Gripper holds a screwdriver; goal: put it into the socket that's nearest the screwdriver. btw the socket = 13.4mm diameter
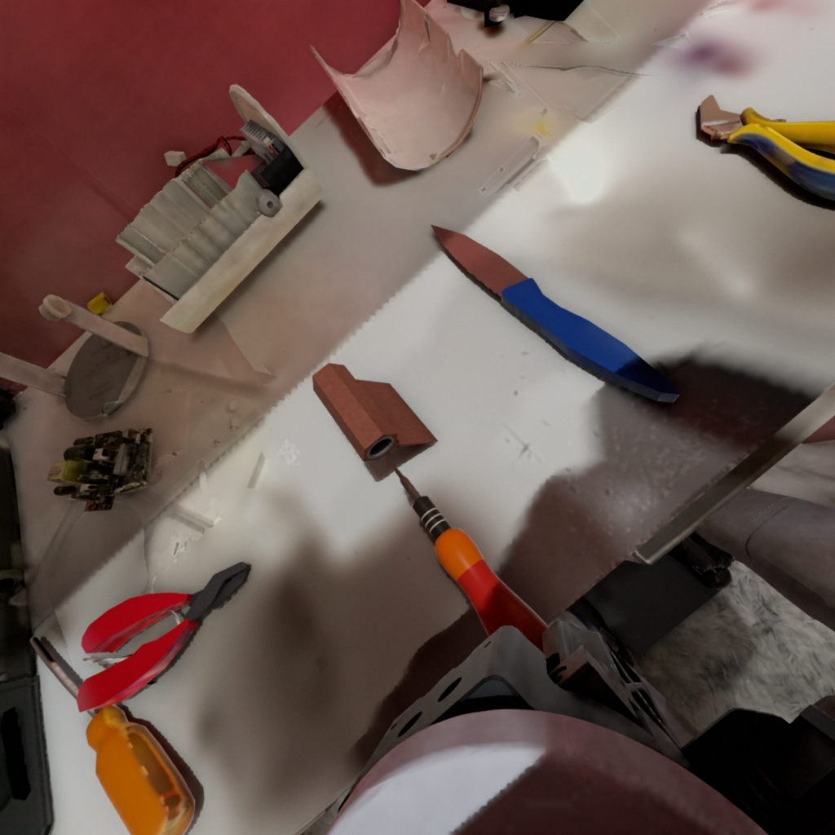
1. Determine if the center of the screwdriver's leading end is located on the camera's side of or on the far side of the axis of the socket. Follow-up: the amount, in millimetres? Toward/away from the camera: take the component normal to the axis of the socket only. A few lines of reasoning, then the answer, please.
Leading end at [394, 467], socket at [380, 447]
Gap along the axis ≈ 12.9 mm
Pushed straight in, it lands at [380, 448]
Its miss has a component of 0.3 px away from the camera
Scale that way ≈ 0.84 px/mm
Offset = 0.3 / 0.84 = 0.4 mm
=> 0.4 mm to the far side

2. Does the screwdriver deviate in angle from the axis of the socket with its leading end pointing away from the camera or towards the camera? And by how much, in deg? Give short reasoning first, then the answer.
If it were straight, the screwdriver would be seen about 68° from end-on
It's seen about 63° from end-on
Its tail end leans 68 - 63 = 5° towards the camera, so its leading end points away from the camera
=> 5 degrees away

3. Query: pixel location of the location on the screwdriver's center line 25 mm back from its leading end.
[422, 505]

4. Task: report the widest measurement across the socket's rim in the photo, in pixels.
26

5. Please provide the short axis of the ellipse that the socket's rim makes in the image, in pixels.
11

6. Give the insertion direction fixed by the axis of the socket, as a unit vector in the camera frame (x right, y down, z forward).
[-0.58, -0.69, 0.44]

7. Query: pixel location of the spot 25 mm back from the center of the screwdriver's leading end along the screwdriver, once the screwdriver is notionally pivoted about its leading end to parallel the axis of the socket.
[423, 506]

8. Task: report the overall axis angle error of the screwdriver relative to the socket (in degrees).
5
